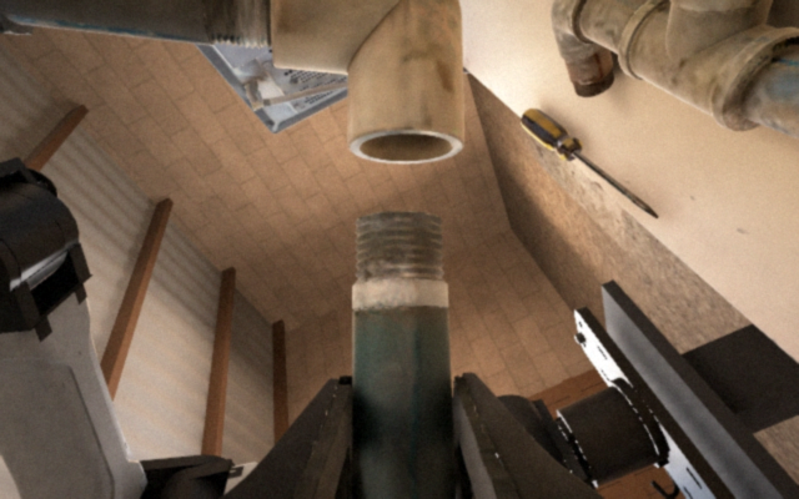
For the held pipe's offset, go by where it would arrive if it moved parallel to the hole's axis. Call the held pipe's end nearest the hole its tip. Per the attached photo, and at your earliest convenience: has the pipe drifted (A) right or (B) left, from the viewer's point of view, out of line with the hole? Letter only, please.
B
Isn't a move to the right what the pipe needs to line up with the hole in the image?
Yes
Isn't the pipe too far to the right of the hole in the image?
No
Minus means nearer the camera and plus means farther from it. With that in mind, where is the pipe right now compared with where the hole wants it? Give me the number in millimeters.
-1.6 mm
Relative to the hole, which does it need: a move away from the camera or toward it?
away
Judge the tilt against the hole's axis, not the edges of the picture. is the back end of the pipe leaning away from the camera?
no
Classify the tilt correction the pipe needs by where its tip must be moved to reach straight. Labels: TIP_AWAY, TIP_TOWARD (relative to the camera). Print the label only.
TIP_TOWARD
